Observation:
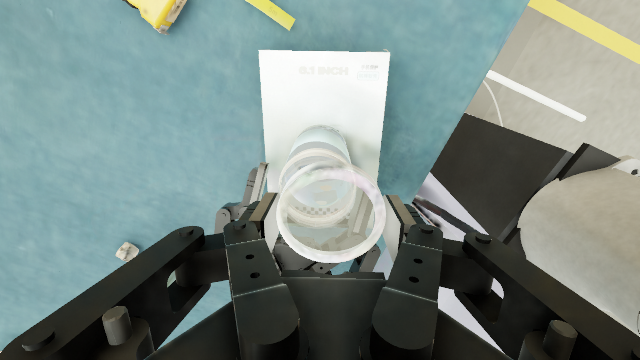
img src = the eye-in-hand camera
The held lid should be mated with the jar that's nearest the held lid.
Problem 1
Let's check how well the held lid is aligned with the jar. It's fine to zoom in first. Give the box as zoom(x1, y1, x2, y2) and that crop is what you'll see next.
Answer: zoom(250, 110, 450, 310)
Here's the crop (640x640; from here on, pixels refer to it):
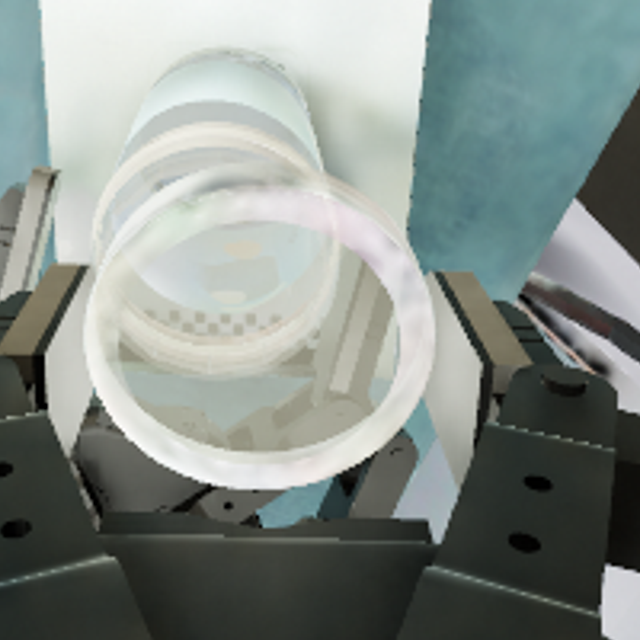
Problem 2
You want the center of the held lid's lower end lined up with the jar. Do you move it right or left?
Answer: Left
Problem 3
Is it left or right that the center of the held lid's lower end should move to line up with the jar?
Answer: Left
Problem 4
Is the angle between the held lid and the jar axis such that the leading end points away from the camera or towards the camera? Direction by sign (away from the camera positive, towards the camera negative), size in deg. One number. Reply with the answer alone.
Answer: 0
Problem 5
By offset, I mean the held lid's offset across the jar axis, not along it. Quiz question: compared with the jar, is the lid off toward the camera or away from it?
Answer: Toward it
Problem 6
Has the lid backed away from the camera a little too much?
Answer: No
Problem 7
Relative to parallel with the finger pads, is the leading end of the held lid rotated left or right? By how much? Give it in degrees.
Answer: 0°
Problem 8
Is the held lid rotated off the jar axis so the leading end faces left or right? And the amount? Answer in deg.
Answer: 0°
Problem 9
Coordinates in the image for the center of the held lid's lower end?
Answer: (258, 317)
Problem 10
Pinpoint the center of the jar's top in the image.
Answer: (213, 270)
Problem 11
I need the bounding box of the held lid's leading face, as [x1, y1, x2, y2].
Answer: [95, 161, 425, 452]
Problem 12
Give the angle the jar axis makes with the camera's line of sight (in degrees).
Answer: 26
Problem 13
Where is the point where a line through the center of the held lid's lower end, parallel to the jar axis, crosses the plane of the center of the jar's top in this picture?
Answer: (255, 233)
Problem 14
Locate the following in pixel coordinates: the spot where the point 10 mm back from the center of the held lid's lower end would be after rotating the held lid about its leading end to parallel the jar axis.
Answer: (260, 347)
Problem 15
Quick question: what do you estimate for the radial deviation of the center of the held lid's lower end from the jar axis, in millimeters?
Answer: 12
